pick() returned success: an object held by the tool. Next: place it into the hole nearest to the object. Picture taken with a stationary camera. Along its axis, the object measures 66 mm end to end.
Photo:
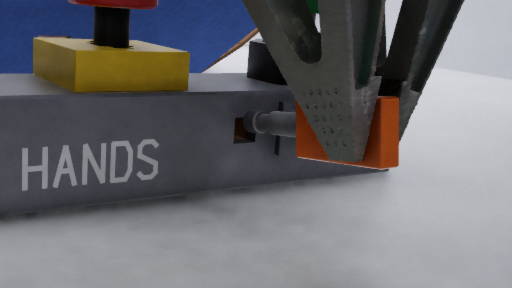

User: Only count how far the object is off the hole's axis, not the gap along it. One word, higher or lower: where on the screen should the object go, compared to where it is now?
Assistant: lower
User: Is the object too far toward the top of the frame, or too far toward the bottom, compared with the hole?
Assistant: Too far toward the top
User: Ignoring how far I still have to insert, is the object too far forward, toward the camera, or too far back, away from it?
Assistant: It's too far forward.
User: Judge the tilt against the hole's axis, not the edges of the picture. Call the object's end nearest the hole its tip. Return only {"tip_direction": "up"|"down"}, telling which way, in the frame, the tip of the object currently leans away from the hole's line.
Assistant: {"tip_direction": "down"}
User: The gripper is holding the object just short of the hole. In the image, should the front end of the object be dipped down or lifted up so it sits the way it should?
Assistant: up
